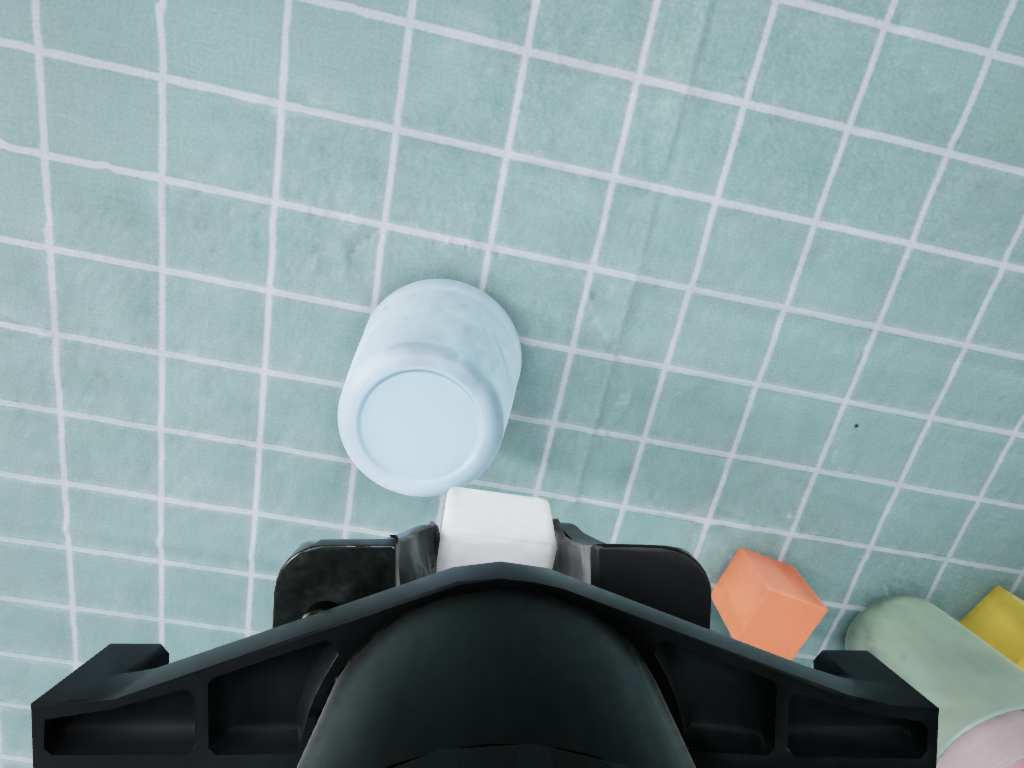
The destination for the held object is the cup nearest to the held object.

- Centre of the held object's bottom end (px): (491, 534)
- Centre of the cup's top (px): (420, 427)
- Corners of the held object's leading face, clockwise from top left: (449, 483), (549, 496), (531, 581), (436, 569)
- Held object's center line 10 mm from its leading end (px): (491, 552)
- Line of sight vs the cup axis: 25°
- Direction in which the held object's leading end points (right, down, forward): [-0.03, -0.33, 0.94]
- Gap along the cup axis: 15 mm
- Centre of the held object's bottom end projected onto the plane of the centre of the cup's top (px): (492, 510)
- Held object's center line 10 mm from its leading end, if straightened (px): (491, 552)

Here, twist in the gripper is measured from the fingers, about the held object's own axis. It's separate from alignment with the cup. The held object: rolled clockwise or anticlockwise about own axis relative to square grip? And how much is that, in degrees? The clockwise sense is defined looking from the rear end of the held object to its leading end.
Clockwise, 8°

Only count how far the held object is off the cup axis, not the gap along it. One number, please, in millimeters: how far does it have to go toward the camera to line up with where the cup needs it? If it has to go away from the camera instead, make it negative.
+29 mm

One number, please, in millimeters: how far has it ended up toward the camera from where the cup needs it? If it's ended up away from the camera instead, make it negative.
-29 mm

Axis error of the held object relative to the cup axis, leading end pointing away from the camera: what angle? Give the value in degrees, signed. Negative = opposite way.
0

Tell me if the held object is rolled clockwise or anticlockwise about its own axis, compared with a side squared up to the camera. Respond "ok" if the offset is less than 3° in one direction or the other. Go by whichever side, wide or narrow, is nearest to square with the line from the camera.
Clockwise
